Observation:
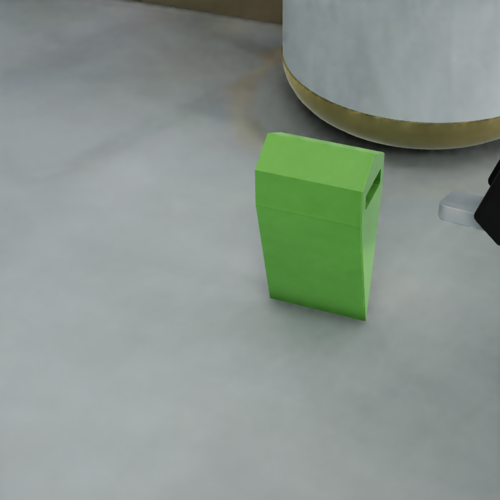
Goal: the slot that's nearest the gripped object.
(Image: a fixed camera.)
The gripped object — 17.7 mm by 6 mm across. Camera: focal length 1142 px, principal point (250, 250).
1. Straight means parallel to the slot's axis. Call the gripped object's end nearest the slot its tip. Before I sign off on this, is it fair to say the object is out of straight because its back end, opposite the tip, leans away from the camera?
No
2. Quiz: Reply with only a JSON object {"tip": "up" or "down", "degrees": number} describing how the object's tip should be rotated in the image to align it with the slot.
{"tip": "down", "degrees": 2}
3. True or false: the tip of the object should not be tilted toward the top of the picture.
True
